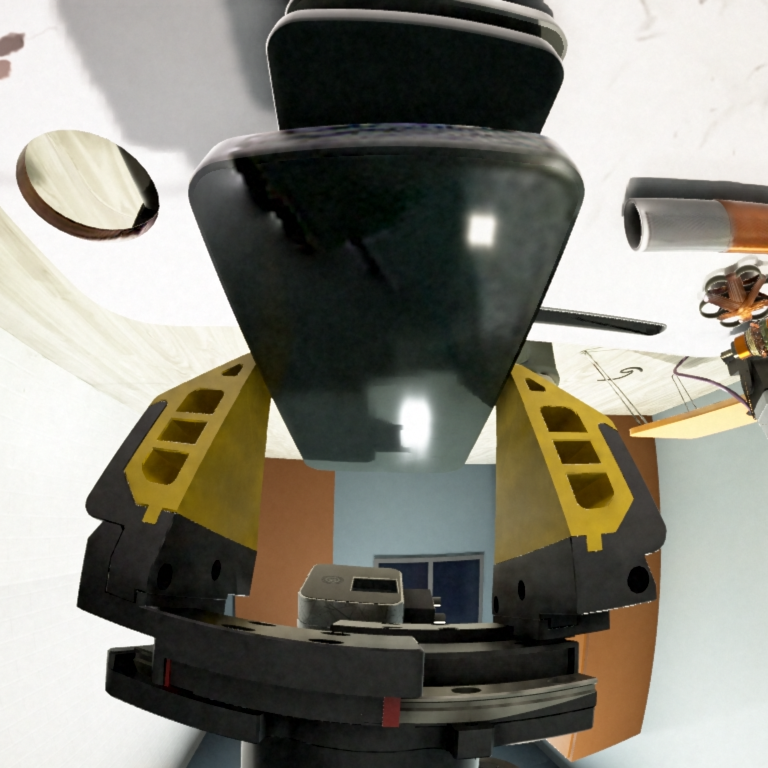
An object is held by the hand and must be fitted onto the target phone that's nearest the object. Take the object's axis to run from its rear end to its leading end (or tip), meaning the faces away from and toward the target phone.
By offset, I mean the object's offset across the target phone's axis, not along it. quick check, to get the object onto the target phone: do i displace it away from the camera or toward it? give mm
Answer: toward the camera, 4.3 mm
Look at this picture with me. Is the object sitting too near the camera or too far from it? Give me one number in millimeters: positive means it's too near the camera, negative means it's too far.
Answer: -4.3 mm
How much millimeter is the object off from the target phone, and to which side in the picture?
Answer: 3.7 mm to the left
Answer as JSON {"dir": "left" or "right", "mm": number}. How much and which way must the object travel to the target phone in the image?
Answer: {"dir": "right", "mm": 3.7}
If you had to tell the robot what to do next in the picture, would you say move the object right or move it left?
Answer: I'd say move it right.
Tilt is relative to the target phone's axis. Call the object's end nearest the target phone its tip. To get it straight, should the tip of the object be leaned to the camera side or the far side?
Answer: Lean it 14° to the camera side.
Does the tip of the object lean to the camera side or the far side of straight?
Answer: It leans to the far side, by 14°.
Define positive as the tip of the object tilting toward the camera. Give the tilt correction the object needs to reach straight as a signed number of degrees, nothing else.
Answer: 14
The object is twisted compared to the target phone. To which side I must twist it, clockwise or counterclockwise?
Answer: Clockwise
